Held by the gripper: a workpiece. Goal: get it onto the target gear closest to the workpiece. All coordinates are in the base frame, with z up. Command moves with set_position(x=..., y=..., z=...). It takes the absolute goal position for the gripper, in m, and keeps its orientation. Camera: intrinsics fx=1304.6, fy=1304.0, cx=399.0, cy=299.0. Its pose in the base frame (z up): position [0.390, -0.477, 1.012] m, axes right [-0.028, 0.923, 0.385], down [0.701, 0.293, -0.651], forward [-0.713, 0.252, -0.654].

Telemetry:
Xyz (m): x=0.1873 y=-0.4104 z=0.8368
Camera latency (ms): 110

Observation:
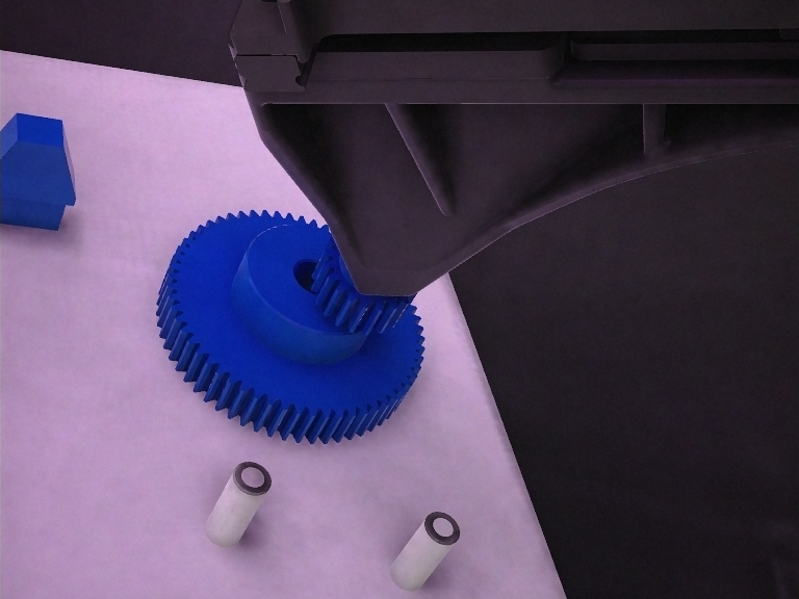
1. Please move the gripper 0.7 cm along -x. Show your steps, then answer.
Now at x=0.1873 y=-0.4104 z=0.8368
Move by x=-0.0070 y=0.0000 z=0.0000
x: 0.1873 - 0.0070 = 0.1803
y: -0.4104 + 0.0000 = -0.4104
z: 0.8368 + 0.0000 = 0.8368
So: set_position(x=0.1803, y=-0.4104, z=0.8368)
